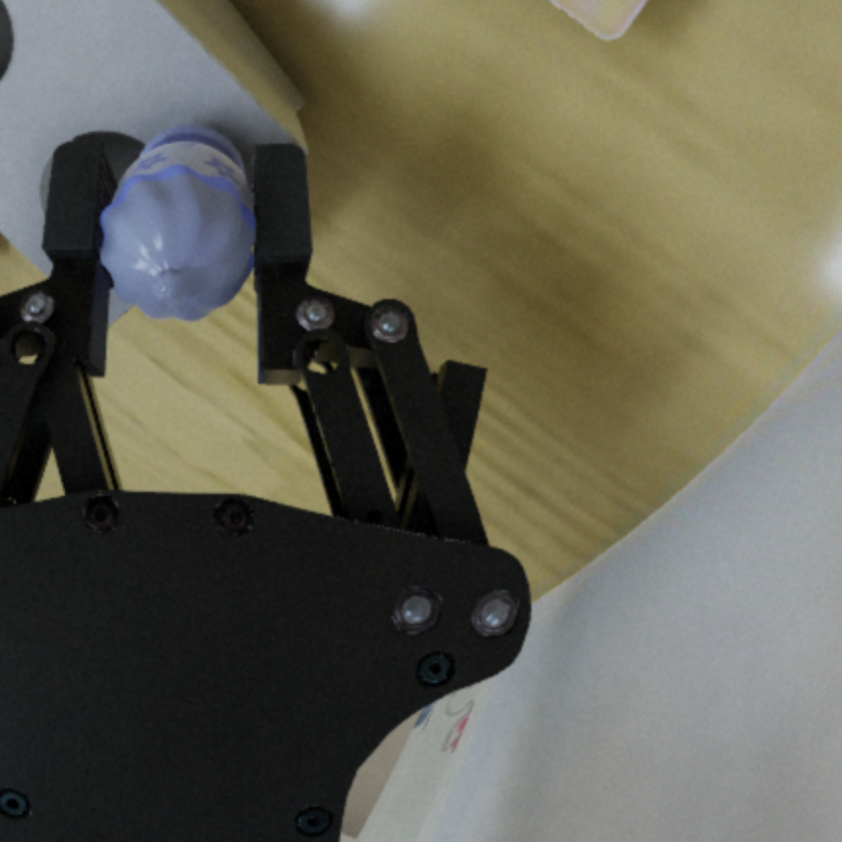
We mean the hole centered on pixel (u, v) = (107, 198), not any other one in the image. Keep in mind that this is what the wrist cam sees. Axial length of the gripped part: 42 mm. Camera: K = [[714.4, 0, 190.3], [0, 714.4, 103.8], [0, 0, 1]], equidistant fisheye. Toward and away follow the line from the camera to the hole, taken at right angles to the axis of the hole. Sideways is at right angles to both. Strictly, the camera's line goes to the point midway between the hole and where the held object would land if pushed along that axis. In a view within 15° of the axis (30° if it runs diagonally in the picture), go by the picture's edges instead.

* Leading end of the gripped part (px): (190, 175)
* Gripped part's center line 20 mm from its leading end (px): (181, 222)
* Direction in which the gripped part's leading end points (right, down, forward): [0.07, -0.27, 0.96]
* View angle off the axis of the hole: 22°
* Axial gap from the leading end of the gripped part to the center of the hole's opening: 2.9 mm
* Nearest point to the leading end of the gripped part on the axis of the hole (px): (104, 203)
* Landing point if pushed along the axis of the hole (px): (191, 171)
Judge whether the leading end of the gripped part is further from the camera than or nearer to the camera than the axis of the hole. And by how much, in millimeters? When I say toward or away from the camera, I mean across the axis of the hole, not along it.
Nearer, 11.6 mm
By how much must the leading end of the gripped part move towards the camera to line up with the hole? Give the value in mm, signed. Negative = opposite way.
-11.6
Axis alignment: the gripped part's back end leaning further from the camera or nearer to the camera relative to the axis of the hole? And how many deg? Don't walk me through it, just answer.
Further, 3°
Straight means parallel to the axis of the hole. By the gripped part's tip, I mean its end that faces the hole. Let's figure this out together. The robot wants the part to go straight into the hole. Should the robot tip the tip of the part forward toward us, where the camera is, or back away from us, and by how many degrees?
Back away from us, 3 degrees.
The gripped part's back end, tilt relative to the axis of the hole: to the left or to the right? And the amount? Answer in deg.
Right, 2°
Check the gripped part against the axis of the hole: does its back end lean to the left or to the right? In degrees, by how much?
Right, 2°
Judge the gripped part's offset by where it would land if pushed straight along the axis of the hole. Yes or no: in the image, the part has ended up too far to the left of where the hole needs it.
No
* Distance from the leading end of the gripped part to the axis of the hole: 17.3 mm
